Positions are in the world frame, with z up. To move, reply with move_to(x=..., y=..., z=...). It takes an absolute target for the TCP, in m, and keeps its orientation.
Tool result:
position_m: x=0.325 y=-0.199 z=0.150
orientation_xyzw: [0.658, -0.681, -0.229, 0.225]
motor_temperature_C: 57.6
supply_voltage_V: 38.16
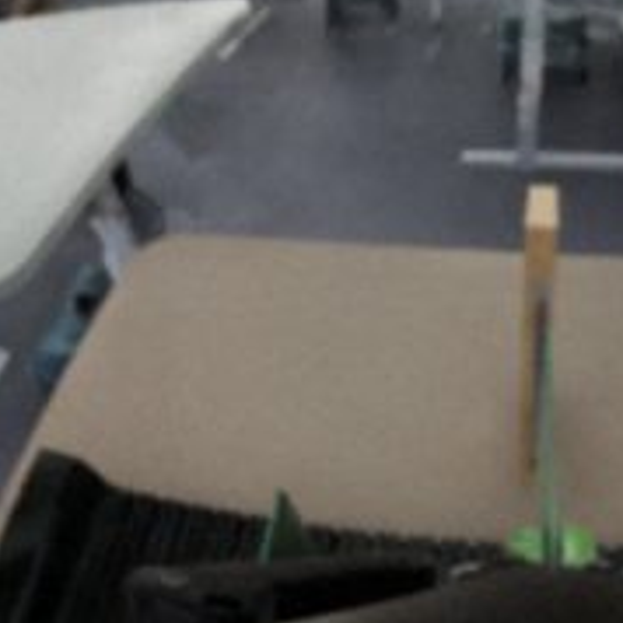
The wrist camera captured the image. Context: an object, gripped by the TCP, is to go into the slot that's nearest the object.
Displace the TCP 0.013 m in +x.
move_to(x=0.338, y=-0.199, z=0.150)
